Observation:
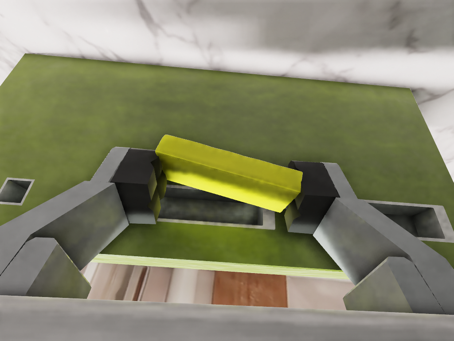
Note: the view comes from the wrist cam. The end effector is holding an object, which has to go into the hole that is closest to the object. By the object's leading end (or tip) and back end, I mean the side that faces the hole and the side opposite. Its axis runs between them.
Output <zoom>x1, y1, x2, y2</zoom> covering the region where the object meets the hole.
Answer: <zoom>110, 50, 370, 310</zoom>
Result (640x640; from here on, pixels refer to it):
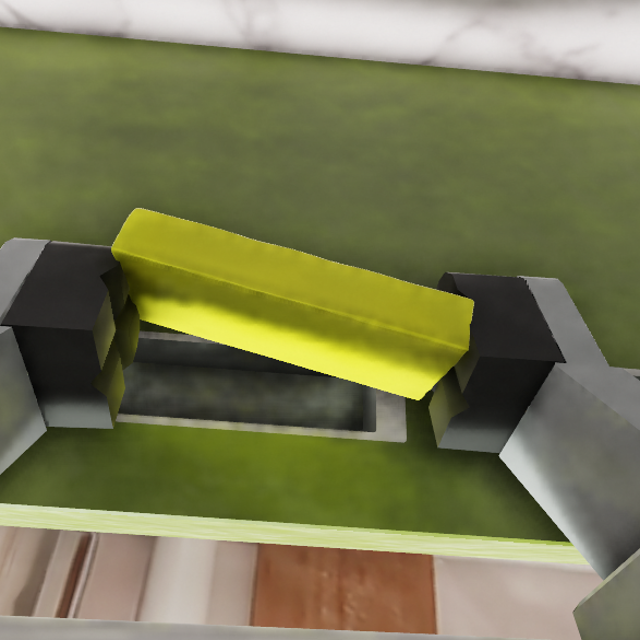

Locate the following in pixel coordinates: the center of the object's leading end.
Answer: (282, 339)

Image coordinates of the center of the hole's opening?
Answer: (224, 381)

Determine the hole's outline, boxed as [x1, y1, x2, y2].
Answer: [60, 333, 376, 432]

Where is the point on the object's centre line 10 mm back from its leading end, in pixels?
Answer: (287, 309)

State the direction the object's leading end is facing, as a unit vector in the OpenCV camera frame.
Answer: [-0.07, 0.46, 0.88]

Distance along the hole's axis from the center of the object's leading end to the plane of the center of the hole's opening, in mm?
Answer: 10.1 mm

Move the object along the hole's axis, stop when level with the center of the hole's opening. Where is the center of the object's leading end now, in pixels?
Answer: (279, 363)

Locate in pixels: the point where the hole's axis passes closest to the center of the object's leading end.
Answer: (221, 358)

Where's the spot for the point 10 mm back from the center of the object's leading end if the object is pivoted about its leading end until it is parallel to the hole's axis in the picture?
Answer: (286, 308)

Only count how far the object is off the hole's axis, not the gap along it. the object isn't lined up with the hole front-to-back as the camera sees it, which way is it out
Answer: back, away from the camera

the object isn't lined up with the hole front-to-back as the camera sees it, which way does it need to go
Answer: forward, toward the camera

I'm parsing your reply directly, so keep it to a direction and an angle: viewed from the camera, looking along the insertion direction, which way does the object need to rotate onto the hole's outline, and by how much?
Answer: counterclockwise 12.3°

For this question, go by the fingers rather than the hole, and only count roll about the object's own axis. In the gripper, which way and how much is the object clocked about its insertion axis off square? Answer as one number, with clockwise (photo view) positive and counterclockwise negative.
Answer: 13.2°

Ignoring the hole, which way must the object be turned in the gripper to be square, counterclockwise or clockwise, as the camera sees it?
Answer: It must be turned counterclockwise in the gripper.

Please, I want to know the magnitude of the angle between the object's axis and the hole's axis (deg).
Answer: 0.9

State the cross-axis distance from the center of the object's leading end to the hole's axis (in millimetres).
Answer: 9.4
